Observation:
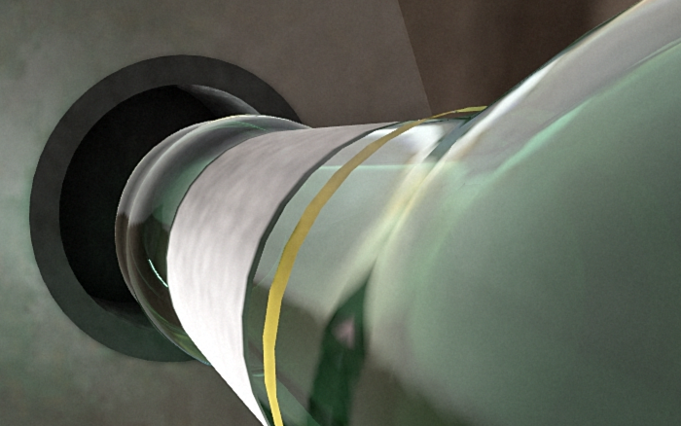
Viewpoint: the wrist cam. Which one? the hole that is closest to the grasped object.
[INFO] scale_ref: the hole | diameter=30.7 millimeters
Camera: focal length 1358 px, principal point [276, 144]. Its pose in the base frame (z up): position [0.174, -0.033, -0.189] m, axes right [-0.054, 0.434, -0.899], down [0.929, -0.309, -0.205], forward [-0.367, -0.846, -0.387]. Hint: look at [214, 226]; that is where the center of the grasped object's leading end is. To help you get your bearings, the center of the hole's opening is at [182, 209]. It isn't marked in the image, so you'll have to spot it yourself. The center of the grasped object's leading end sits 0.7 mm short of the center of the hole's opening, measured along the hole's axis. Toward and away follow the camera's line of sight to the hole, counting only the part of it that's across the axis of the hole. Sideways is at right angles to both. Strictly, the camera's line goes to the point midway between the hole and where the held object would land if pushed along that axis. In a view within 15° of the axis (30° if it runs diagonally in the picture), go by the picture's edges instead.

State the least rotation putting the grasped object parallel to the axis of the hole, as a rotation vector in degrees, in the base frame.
[0, 0, 0]
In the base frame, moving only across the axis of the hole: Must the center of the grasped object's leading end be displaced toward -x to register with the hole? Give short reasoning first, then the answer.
Move toward the bottom of the picture ≈ -0.5 mm, along [0.91, -0.39, 0.17]
Move further from the camera ≈ -4.4 mm, along [0.15, -0.07, -0.99]
x: -0.5 × 0.91 + -4.4 × 0.15 = -1.1 mm
Final answer: Yes
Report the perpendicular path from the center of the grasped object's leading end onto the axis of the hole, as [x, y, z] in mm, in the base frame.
[-1.2, 0.5, 4.3]
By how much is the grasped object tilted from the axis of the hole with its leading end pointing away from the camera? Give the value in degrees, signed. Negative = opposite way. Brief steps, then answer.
If it were straight, the grasped object would be seen about 21° from end-on
It's seen about 21° from end-on
Its rear end leans 21 - 21 = 0°
Final answer: 0
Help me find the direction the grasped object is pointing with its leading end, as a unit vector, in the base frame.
[-0.39, -0.92, -0.01]
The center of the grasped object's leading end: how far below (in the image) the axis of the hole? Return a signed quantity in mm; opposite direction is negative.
+0.5
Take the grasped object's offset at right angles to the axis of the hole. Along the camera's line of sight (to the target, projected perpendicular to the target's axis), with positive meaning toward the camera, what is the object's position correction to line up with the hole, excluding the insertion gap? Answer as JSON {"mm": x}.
{"mm": 4.4}
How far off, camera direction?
4.4 mm too far from the camera.
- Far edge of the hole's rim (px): [289, 251]
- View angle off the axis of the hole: 20°
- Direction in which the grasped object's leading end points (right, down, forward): [-0.37, -0.08, 0.92]
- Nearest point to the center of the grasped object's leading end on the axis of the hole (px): [184, 210]
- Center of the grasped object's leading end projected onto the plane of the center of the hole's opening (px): [212, 226]
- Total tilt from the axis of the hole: 0°
